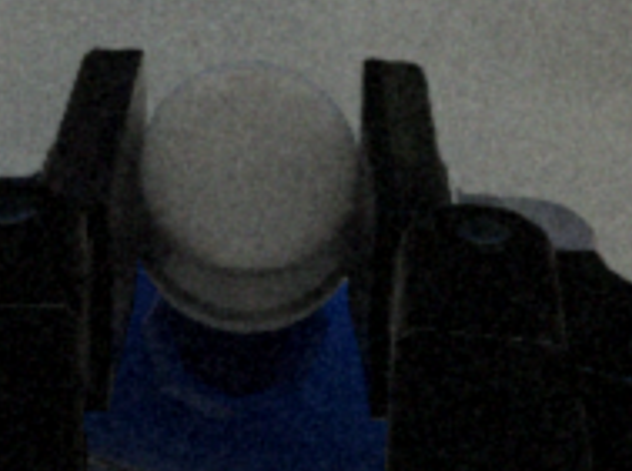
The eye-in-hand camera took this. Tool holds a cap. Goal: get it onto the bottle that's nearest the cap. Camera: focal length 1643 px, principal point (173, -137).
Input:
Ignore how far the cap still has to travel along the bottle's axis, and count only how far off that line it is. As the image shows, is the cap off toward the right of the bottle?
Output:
No
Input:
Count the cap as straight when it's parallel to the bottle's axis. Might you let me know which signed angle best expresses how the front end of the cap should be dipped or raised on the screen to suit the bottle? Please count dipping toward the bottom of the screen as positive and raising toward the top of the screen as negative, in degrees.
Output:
-3.3°
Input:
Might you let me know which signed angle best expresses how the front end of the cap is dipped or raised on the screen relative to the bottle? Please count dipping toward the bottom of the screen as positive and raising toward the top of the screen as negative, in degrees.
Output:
+3.3°
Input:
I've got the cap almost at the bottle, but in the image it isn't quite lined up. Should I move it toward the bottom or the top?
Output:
bottom
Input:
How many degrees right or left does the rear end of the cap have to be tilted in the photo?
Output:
7.5° right.
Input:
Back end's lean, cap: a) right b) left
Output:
b
